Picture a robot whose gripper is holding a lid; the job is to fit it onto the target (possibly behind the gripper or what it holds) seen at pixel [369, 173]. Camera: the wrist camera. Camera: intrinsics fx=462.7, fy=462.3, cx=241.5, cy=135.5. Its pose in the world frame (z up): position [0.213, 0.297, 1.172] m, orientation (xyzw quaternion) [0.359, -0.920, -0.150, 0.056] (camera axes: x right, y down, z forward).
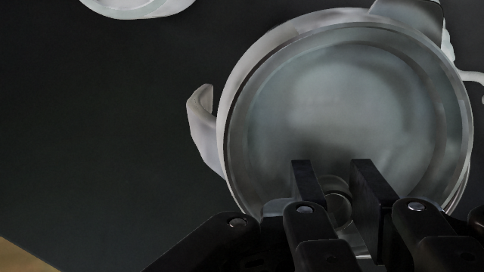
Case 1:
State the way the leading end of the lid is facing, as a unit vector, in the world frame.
[0.00, 0.01, -1.00]

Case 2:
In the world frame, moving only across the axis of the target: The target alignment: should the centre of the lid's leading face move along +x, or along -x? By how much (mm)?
-x, 25.2 mm

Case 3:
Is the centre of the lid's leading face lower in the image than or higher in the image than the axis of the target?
Higher

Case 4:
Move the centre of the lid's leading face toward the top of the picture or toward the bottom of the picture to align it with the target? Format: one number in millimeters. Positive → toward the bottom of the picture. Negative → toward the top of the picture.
19.9

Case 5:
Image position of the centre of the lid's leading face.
(336, 130)

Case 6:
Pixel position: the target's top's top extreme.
(378, 72)

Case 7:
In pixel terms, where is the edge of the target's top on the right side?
(471, 173)

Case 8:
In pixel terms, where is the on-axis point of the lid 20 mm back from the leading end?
(347, 147)

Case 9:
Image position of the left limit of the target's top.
(267, 172)

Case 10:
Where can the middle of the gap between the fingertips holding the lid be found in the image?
(328, 183)

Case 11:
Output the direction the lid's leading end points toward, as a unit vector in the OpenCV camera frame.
[-0.01, -0.31, 0.95]

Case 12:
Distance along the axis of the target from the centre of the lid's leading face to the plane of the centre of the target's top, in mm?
4.4 mm

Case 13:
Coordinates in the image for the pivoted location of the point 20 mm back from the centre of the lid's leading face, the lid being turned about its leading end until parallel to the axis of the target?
(346, 148)

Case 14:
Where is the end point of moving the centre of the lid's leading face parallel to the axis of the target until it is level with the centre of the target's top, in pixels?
(334, 127)
